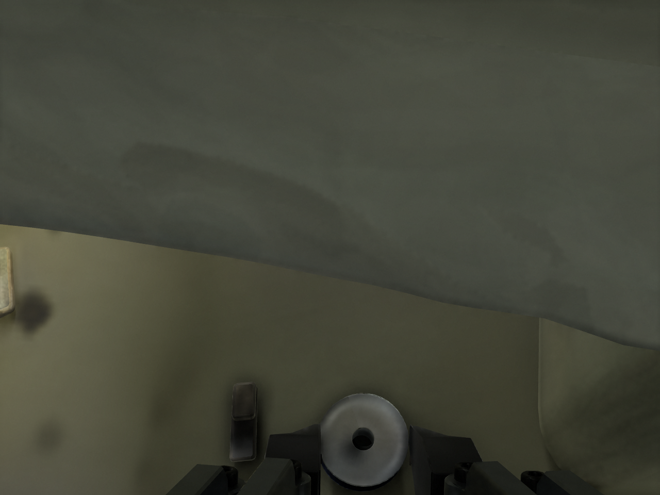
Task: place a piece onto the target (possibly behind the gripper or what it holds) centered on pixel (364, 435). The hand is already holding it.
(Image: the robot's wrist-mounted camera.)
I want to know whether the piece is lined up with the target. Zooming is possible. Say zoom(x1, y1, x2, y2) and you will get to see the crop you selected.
zoom(260, 315, 440, 495)
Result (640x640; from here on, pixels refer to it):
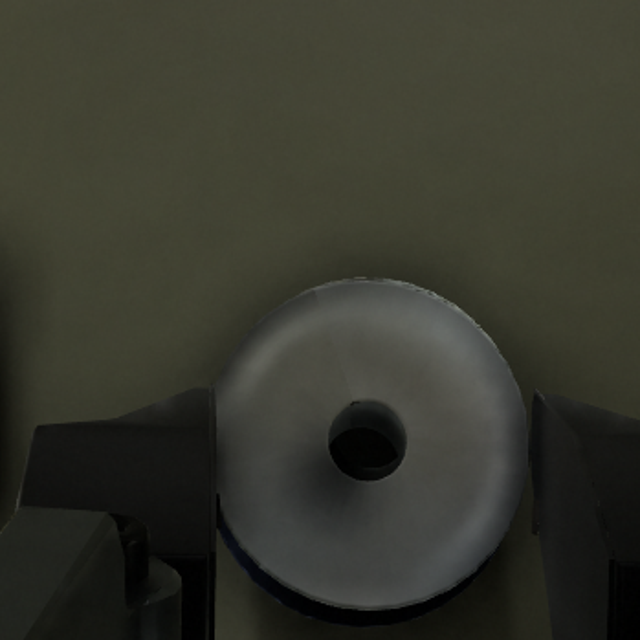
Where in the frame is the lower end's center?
(361, 466)
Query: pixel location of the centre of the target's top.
(371, 429)
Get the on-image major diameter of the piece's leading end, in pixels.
318 px
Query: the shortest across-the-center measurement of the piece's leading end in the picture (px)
308 px
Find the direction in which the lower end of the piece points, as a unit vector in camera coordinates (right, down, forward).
[-0.01, 0.42, 0.91]
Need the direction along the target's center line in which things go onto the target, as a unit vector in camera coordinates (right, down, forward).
[-0.03, 0.39, 0.92]
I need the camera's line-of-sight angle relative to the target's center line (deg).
10°
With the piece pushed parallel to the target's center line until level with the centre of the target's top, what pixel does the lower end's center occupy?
(359, 470)
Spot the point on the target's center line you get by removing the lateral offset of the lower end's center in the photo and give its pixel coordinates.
(373, 425)
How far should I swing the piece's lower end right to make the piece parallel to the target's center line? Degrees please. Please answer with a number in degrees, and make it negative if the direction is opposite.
-1
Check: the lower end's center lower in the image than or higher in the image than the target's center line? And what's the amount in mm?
Lower, 3 mm
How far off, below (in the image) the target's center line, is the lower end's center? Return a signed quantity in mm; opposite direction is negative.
3
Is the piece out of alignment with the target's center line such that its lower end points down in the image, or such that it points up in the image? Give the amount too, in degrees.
Down, 2°
